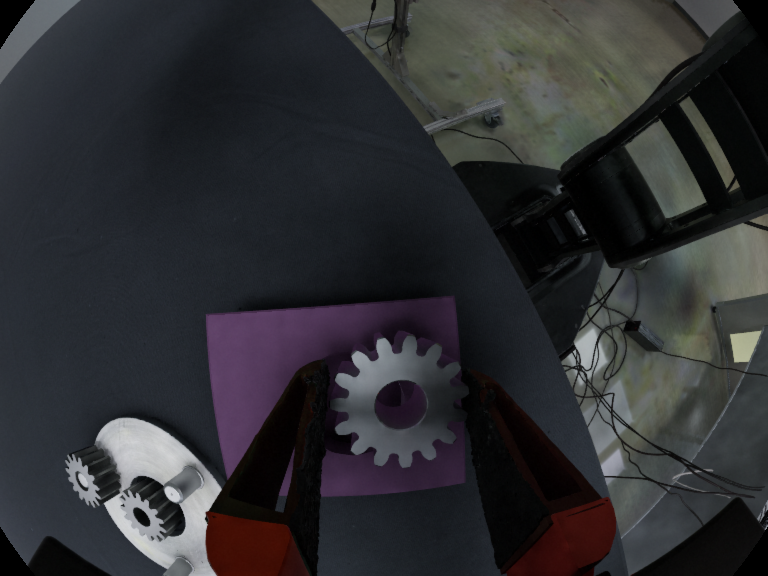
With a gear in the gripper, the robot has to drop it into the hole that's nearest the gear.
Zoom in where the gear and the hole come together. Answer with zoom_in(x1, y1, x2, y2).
zoom_in(250, 210, 610, 570)
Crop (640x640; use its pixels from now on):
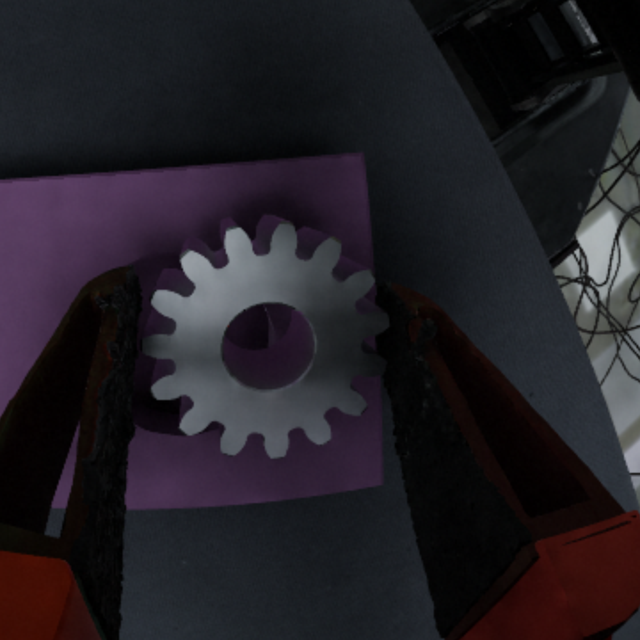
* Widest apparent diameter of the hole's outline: 194 px
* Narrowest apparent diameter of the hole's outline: 182 px
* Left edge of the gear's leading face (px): (152, 314)
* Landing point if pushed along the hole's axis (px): (250, 301)
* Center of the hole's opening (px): (177, 347)
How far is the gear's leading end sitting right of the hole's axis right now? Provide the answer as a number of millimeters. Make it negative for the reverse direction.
17.3
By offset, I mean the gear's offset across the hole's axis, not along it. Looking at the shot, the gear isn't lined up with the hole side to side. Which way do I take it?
Left
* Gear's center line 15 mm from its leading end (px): (262, 333)
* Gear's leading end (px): (254, 314)
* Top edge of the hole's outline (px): (176, 251)
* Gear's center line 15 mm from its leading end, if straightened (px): (260, 330)
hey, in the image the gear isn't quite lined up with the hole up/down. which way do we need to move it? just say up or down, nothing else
down
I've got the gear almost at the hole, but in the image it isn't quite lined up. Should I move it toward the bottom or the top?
bottom
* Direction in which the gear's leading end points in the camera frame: [-0.07, 0.09, 0.99]
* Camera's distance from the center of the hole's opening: 13.5 cm
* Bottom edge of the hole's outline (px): (179, 436)
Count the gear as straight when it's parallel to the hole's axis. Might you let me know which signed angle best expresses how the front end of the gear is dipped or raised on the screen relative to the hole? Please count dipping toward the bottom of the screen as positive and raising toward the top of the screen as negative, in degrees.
-2°
